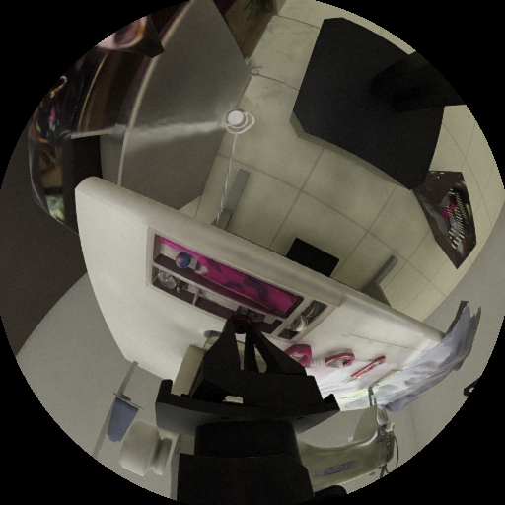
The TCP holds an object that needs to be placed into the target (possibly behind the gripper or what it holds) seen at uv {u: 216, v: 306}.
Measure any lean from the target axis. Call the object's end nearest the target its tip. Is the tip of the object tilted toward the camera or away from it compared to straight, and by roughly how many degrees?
Away from the camera, 10.5°

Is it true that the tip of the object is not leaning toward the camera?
Yes

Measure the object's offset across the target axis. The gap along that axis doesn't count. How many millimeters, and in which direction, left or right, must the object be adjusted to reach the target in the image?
26.0 mm, left

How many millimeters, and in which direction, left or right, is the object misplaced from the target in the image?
26.0 mm, right

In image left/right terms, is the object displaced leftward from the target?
No

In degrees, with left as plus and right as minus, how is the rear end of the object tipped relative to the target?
-7.9°

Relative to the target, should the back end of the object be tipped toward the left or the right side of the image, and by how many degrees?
Toward the left side, 7.9 degrees

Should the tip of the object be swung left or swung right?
It should be swung right.
